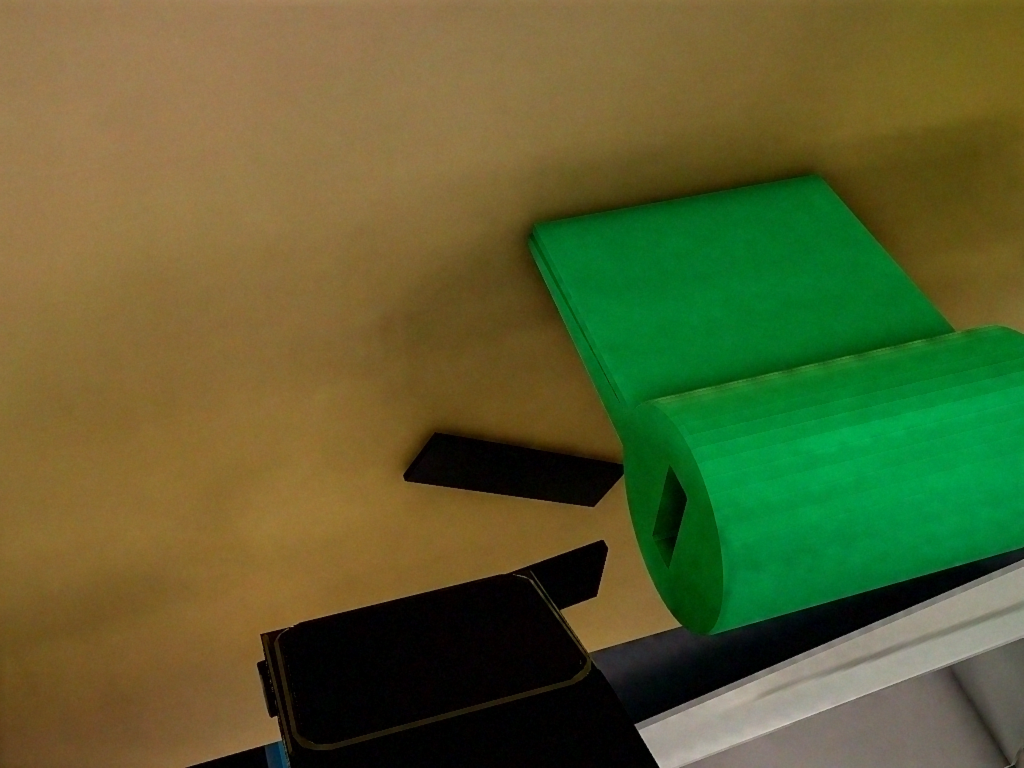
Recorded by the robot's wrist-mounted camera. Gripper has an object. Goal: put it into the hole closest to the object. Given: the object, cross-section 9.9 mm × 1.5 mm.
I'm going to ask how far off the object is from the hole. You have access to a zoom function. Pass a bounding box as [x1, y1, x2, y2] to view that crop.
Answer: [500, 410, 750, 660]
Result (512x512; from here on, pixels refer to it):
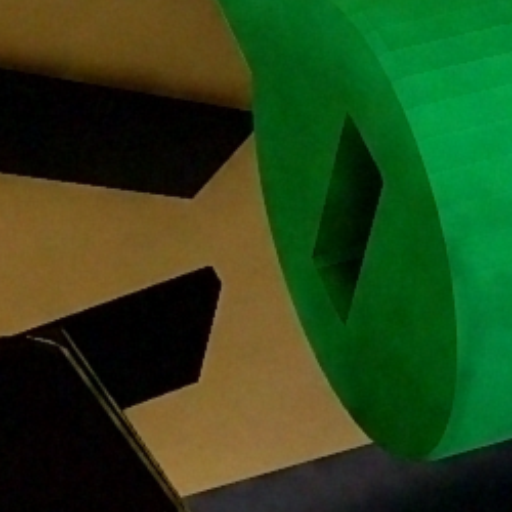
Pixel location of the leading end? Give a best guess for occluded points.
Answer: [205, 324]
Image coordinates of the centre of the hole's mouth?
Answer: [345, 221]
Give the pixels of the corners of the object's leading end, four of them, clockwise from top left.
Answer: [210, 263], [223, 286], [200, 382], [188, 360]
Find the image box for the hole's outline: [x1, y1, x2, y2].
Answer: [311, 109, 384, 328]
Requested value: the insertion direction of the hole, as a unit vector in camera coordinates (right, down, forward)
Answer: [0.95, -0.20, 0.24]
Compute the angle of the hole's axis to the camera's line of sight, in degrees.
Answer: 70
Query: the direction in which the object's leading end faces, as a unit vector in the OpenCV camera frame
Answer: [0.91, -0.27, 0.31]
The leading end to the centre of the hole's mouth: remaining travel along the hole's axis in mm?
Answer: 5.5 mm
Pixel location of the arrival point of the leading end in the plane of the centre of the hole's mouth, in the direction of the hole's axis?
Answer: [299, 300]
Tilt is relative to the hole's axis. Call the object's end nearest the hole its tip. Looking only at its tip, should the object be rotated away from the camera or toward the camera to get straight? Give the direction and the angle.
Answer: Toward the camera, 3°
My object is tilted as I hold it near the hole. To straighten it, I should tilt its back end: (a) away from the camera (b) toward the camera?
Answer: a
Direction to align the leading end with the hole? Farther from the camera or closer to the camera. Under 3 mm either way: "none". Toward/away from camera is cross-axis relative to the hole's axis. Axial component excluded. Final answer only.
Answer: Closer
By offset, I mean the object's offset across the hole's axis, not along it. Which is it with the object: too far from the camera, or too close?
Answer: Too far from the camera, 10.4 mm.
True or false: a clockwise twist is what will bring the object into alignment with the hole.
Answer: False
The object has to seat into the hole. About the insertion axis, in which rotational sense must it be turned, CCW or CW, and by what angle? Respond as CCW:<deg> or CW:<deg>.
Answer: CCW:2
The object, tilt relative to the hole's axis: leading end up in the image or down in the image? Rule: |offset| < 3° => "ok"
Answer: Up
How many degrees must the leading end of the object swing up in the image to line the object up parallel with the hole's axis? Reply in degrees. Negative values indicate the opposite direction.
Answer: -5
